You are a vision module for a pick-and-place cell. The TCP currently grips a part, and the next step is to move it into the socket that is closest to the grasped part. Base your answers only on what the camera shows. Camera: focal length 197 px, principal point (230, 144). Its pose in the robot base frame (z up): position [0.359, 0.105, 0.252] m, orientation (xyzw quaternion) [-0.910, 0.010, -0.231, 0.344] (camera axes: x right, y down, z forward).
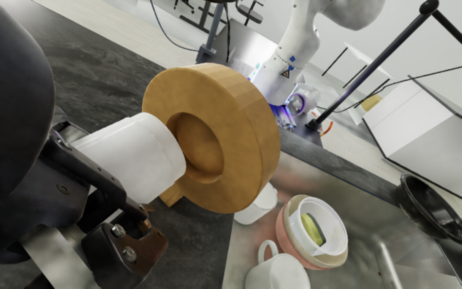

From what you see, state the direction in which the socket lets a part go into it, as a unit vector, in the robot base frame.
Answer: [0.74, 0.67, 0.00]

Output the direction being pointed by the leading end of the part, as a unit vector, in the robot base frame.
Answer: [0.74, 0.64, 0.20]

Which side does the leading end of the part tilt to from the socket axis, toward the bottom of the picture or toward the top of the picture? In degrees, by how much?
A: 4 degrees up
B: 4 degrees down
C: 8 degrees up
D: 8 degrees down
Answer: A

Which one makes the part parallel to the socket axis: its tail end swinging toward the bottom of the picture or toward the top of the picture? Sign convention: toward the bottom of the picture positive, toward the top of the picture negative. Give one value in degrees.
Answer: -4

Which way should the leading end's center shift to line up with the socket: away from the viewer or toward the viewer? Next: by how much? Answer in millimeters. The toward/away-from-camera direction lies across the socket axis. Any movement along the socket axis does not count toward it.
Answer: Toward, 22.1 mm

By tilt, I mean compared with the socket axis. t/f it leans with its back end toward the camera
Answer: false

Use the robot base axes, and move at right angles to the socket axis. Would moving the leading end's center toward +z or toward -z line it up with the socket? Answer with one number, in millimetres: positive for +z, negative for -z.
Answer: 12.7

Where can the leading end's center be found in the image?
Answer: (162, 144)

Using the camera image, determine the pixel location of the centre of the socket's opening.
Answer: (192, 150)

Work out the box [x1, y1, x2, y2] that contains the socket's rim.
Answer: [165, 112, 224, 183]

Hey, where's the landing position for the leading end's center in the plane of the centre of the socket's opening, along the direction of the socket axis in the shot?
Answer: (170, 140)
